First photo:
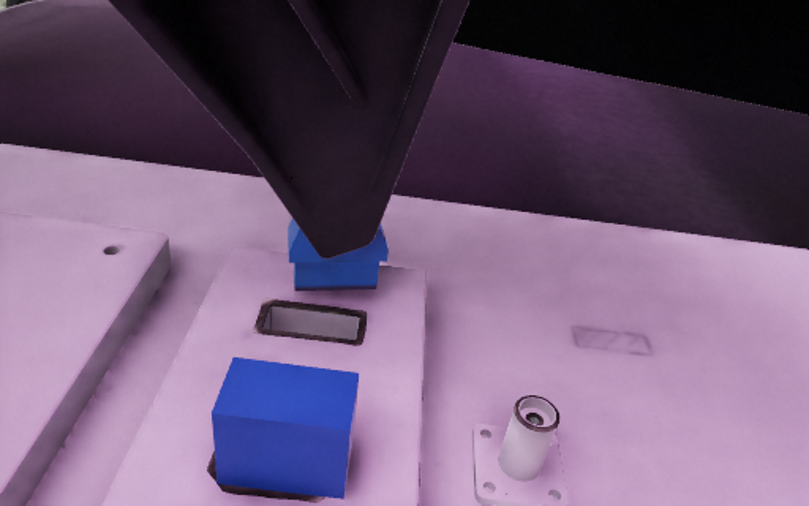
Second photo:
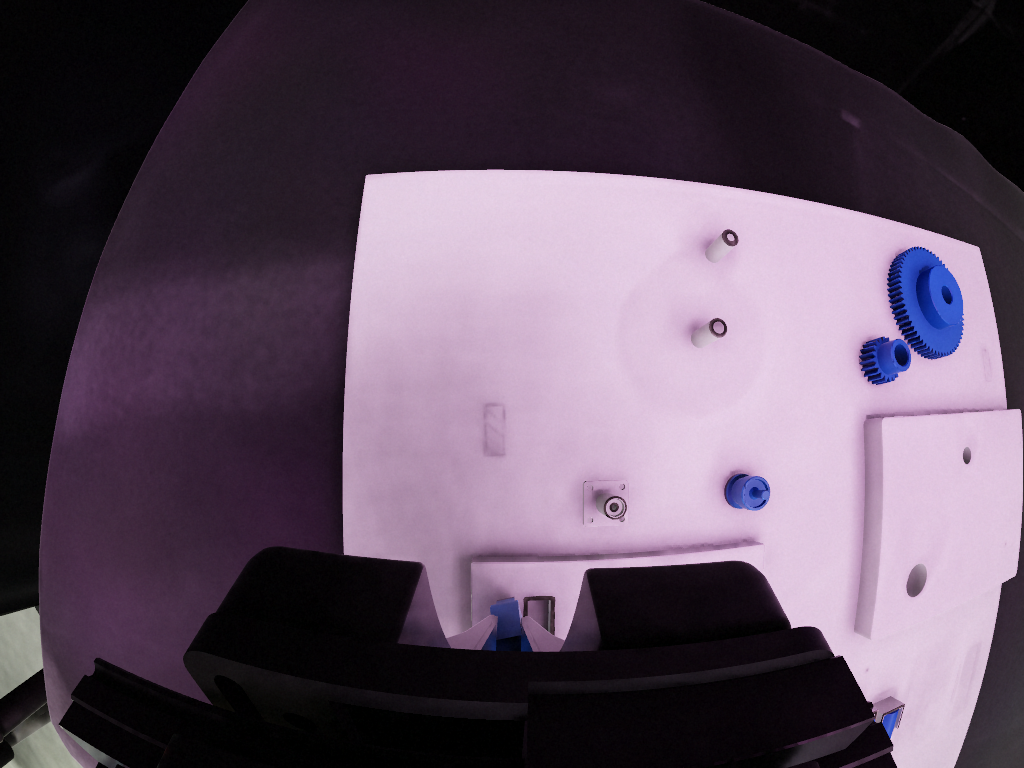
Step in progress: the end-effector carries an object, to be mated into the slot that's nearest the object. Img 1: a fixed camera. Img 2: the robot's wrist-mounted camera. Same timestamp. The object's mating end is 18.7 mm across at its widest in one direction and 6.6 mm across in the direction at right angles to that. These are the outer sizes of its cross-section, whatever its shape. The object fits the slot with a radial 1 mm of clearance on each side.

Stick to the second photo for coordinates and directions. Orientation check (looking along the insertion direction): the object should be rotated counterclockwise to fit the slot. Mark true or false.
False
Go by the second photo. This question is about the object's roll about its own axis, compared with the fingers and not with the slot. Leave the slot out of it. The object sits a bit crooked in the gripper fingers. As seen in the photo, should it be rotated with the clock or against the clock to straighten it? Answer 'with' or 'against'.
with
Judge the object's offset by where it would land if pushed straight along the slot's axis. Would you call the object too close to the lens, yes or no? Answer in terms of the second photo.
Yes
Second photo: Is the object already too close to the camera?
Yes
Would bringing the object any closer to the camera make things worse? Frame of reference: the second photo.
Yes
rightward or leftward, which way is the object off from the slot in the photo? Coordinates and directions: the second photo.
leftward
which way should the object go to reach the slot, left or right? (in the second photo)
right
